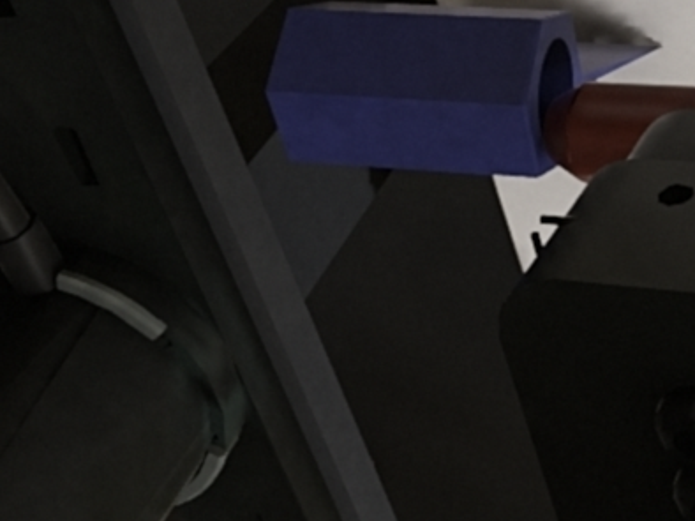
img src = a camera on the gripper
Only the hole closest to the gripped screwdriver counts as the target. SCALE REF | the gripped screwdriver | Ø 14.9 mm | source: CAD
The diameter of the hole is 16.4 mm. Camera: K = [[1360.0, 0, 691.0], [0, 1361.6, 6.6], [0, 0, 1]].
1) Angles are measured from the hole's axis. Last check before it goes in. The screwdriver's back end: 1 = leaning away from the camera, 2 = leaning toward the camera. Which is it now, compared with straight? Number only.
2
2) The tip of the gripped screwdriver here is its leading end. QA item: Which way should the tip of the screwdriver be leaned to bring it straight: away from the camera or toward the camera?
The tip should be leaned 11° toward the camera.
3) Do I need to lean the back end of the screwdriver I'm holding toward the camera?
No.
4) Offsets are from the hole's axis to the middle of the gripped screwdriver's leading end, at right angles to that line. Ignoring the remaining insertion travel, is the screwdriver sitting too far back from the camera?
No.
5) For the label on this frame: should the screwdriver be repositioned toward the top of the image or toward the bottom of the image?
Top
